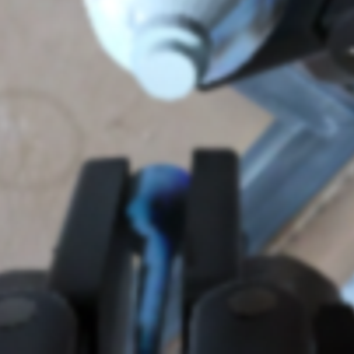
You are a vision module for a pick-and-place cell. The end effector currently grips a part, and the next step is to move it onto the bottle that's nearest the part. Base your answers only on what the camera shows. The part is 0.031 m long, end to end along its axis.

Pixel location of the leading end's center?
(162, 203)
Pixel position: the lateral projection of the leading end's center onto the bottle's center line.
(157, 150)
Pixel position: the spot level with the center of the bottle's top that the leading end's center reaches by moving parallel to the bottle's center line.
(171, 124)
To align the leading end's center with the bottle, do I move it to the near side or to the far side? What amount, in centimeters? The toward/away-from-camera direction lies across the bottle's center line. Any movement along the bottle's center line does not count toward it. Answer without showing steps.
0.90 cm to the near side
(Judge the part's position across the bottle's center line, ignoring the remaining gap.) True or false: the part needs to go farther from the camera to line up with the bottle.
False
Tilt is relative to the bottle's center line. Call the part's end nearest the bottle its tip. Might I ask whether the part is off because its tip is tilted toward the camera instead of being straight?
No
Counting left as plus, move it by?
1.6 mm
